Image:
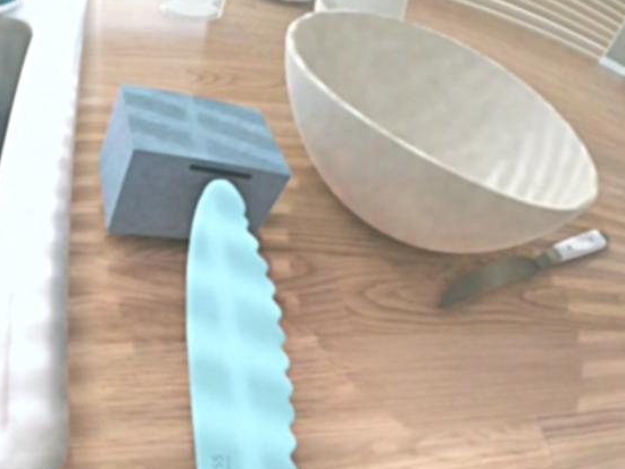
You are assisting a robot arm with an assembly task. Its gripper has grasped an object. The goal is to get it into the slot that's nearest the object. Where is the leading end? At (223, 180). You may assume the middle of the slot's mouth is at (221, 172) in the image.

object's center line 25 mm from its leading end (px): (224, 224)
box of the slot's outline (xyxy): [189, 164, 252, 179]
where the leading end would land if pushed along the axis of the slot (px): (220, 172)
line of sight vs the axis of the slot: 42 deg
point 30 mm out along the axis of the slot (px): (238, 218)

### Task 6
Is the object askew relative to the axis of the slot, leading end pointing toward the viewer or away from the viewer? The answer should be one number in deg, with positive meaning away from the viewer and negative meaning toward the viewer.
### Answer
-2

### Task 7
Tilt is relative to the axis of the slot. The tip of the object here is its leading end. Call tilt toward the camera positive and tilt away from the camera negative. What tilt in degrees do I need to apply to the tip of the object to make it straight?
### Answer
-2°

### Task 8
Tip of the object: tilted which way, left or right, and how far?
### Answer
12° to the right

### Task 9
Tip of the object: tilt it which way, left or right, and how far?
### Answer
12° to the left
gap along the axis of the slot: 5.8 mm
